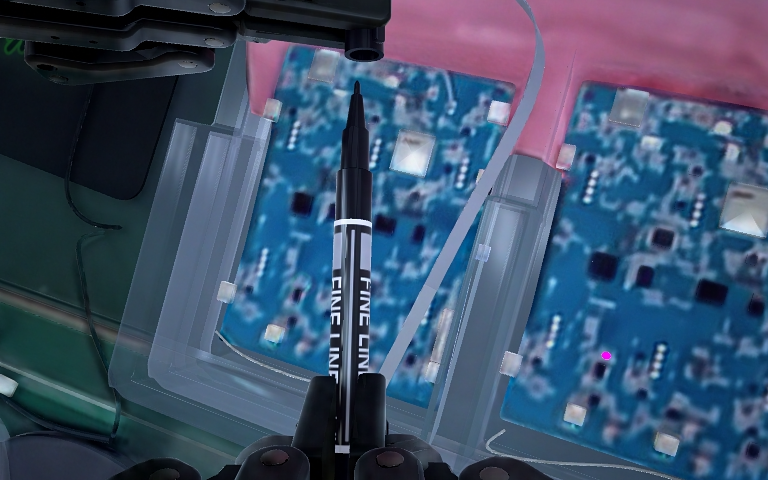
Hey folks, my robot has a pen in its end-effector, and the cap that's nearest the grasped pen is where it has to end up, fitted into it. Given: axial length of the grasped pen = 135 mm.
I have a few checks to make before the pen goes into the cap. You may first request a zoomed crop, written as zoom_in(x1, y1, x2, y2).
zoom_in(260, 20, 460, 220)
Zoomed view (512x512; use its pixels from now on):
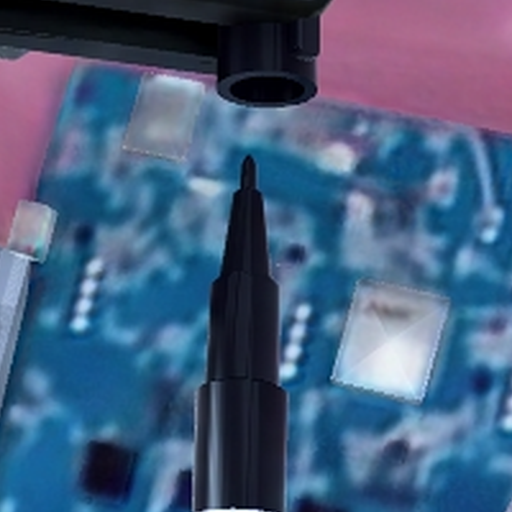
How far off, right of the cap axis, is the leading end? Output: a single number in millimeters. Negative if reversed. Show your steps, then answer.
Leading end at [249, 155], cap at [266, 89]
Gap along the axis ≈ 7.5 mm
Pushed straight in, it lands at [250, 88]
Its miss has a component of 16.1 px left
Scale that way ≈ 9.31 px/mm
Offset = 16.1 / 9.31 = 1.7 mm
Answer: -1.7
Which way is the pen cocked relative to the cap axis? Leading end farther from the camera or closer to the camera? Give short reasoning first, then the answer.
Leading end at [249, 155]
30 mm back along its center line: [240, 425]
If it were straight, that would be at [243, 433]
The difference has a component of 5.3 px closer to the camera
At about 1.57 px/mm, that's 5.3 / 1.57 = 3.4 mm
Its tail end leans asin(3.4 / 30) = 7° that way, so its leading end points farther from the camera
Answer: Farther
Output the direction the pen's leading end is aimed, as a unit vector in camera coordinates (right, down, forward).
[0.02, -0.98, 0.19]
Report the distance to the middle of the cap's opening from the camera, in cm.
18.4 cm
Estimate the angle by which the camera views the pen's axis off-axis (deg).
65°
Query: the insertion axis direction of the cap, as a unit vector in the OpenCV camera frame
[0.02, -1.00, 0.08]
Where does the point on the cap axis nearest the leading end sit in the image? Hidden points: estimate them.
[265, 156]
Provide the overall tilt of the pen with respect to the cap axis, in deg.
6°
